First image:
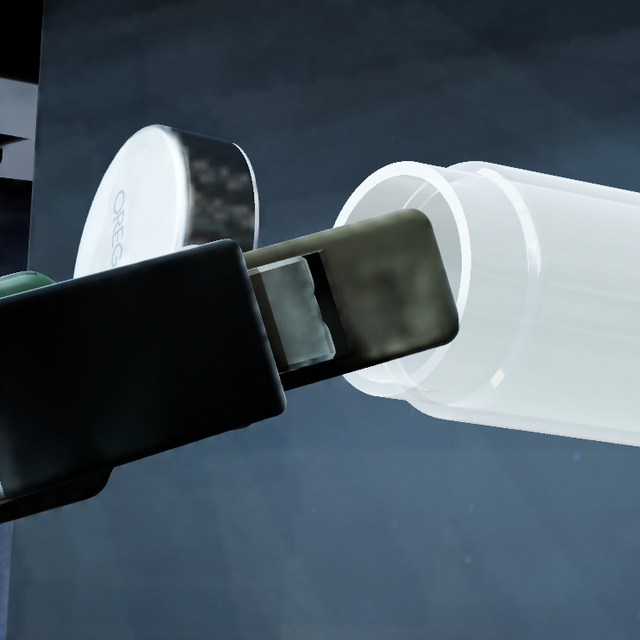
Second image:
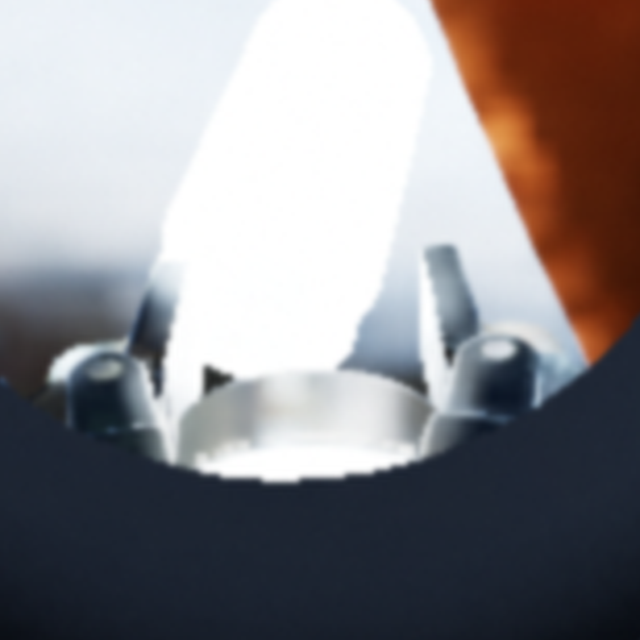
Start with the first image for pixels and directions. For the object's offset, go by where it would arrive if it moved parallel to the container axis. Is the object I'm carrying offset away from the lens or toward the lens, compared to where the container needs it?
It's offset away from the lens.

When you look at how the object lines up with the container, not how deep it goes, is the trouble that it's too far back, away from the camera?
Yes

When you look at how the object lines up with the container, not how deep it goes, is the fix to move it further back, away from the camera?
No

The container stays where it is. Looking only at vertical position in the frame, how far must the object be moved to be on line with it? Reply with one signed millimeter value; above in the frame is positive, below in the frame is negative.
+4.4 mm

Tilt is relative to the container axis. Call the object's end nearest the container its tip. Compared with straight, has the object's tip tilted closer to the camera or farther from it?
Closer to the camera.

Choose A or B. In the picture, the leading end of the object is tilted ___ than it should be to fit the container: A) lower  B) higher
A

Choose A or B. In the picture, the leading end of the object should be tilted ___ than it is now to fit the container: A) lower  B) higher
B

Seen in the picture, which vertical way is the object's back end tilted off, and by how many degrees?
Up, 3°
